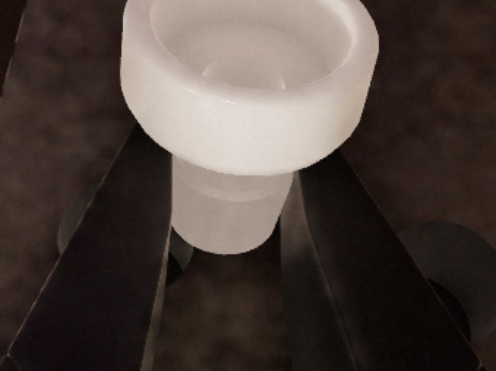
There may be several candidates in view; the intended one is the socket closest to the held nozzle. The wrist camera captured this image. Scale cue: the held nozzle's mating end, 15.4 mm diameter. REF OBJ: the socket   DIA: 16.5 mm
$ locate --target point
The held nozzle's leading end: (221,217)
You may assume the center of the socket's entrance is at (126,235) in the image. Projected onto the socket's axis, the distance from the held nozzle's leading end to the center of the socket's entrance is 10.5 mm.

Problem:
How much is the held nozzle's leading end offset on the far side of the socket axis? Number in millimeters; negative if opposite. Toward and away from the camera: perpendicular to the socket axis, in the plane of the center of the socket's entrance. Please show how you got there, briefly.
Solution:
Leading end at (221,217), socket at (126,235)
Gap along the axis ≈ 10.5 mm
Pushed straight in, it lands at (214,255)
Its miss has a component of 10.5 px nearer to the camera
Scale that way ≈ 7.47 px/mm
Offset = 10.5 / 7.47 = 1.4 mm
Final answer: -1.4
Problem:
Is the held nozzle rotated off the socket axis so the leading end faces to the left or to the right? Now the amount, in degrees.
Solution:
0 degrees
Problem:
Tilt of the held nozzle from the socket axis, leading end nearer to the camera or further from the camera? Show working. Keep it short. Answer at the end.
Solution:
If it were straight, the held nozzle would be seen about 27° from end-on
It's seen about 42° from end-on
Its rear end leans 42 - 27 = 15° further from the camera, so its leading end points nearer to the camera
Final answer: nearer
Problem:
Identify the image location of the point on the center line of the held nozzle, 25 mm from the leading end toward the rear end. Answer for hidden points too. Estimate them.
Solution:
(249,46)
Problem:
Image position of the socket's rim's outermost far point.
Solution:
(134,176)
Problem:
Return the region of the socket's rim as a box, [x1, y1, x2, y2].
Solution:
[57, 176, 194, 299]
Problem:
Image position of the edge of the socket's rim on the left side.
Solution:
(58,228)
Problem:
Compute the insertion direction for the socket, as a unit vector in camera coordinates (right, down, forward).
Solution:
[-0.13, 0.51, 0.85]
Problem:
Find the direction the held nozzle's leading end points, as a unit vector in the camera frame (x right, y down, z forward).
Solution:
[-0.14, 0.72, 0.68]
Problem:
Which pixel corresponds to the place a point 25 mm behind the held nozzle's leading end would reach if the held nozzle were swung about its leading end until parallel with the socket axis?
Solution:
(245,98)
